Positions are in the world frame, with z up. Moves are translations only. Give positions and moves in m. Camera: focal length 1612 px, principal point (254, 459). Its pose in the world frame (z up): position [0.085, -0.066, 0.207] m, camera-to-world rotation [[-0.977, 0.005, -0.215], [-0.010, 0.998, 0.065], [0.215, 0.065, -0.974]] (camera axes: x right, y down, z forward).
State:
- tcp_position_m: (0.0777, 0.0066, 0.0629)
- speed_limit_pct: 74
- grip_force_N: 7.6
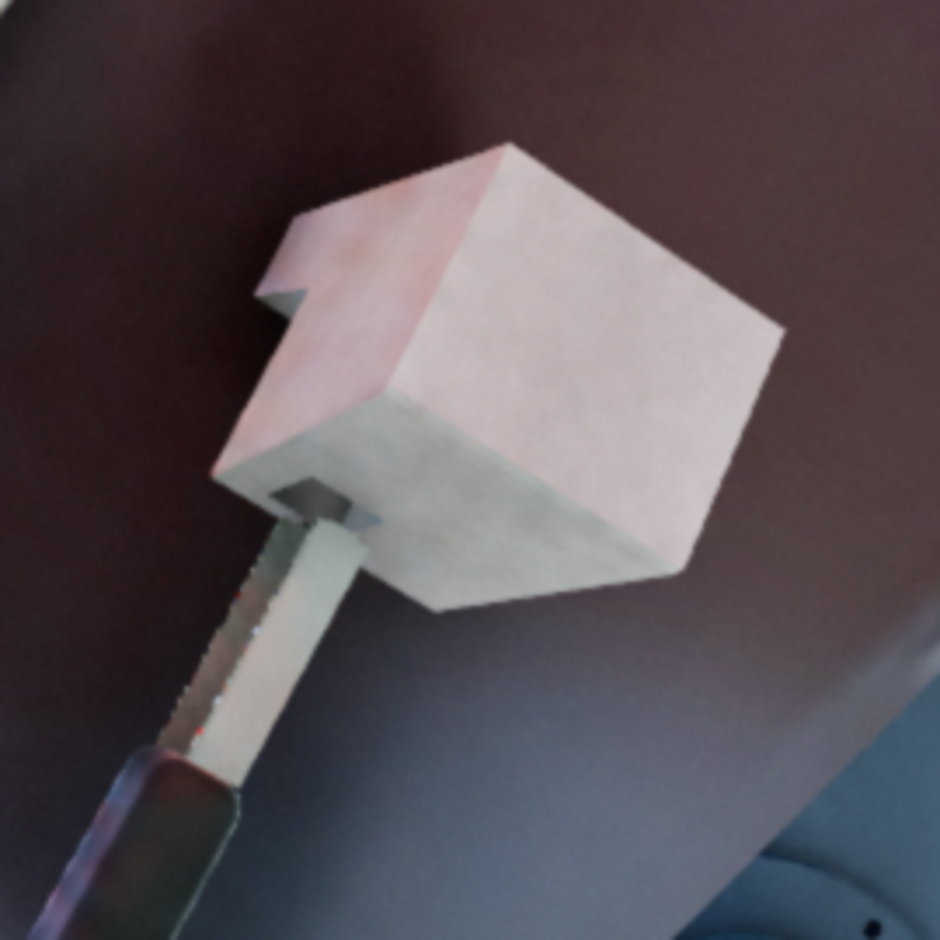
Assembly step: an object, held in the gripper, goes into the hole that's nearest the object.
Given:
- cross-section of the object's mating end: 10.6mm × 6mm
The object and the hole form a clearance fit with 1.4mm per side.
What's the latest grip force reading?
7.6 N
